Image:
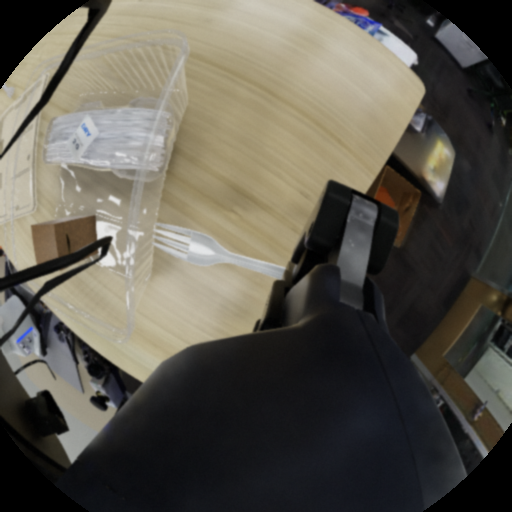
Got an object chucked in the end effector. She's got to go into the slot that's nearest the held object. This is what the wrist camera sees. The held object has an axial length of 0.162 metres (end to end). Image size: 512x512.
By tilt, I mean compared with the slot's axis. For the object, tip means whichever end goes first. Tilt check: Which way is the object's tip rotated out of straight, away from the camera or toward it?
The tip is rotated 2° away from the camera.
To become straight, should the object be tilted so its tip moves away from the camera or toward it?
It should be tilted so its tip moves toward the camera.
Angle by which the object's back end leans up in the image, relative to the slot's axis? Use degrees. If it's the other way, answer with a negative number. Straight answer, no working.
-15
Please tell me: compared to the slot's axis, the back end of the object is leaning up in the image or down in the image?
down
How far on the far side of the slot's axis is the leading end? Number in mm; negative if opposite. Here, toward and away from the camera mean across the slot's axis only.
-10
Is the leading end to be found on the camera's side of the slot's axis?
yes
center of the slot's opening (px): (68, 244)
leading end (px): (152, 232)
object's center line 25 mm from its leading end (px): (177, 241)
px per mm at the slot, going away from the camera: 0.6
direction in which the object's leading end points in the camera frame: [-0.95, -0.31, 0.00]
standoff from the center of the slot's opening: 124 mm
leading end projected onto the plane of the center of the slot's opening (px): (63, 231)
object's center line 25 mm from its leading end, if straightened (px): (179, 233)
